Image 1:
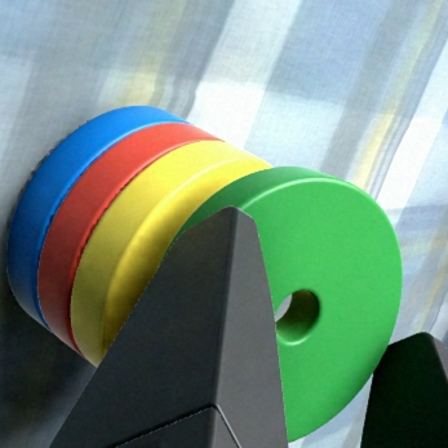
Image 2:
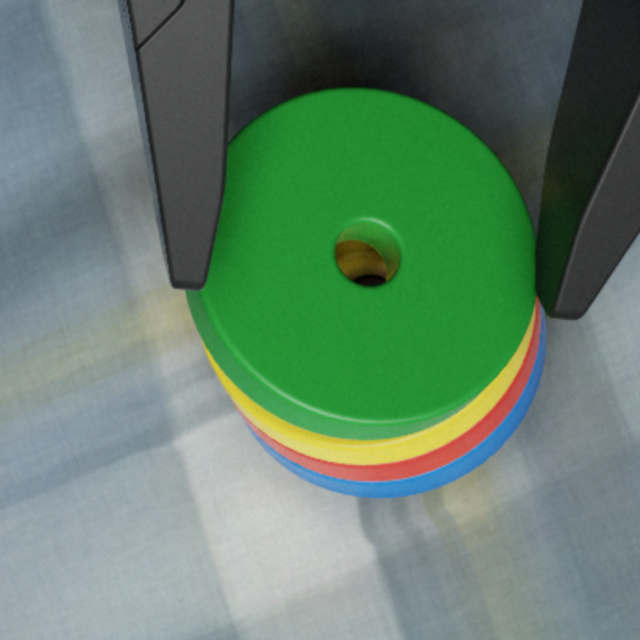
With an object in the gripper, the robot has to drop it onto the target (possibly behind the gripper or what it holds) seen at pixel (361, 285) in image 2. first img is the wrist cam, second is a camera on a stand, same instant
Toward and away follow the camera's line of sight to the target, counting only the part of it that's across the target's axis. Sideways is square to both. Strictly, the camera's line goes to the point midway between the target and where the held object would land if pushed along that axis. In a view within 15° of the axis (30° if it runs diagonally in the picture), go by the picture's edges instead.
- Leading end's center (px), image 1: [269, 299]
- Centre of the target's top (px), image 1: [207, 278]
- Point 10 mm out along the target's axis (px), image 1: [252, 307]
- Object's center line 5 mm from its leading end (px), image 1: [287, 310]
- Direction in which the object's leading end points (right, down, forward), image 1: [-0.59, -0.24, 0.77]
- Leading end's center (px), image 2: [353, 272]
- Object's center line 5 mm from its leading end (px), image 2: [363, 259]
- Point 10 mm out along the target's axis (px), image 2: [350, 259]
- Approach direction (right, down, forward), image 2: [0.16, 0.28, 0.95]
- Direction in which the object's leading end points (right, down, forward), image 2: [-0.21, 0.26, 0.94]
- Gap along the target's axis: 0.0122 m
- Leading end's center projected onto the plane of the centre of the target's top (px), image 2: [366, 304]
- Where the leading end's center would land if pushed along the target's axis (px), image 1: [213, 264]

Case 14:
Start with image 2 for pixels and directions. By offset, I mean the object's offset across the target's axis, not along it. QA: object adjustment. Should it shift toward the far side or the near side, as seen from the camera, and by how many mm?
Far side, 2.6 mm

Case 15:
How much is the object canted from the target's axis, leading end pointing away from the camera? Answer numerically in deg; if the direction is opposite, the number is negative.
9

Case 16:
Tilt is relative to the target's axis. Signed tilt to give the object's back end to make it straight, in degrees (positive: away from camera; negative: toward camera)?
+9°

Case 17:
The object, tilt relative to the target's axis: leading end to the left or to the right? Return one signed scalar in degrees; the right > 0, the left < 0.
-19

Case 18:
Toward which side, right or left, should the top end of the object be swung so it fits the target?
left
